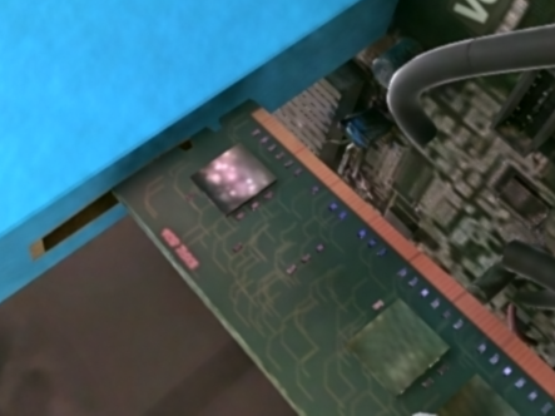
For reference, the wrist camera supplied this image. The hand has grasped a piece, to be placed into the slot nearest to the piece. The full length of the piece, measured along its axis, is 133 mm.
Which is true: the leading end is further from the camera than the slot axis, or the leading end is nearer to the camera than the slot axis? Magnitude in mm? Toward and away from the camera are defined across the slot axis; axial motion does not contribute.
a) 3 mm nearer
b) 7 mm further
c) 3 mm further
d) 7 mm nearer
a
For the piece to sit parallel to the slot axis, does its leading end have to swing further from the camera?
No
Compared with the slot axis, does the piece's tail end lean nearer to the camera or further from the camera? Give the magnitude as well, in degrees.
7 deg nearer
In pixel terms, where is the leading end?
[184, 142]
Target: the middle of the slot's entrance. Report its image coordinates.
[125, 189]
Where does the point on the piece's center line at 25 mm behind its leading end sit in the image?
[280, 243]
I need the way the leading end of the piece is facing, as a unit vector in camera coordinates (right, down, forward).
[-0.60, -0.58, 0.56]
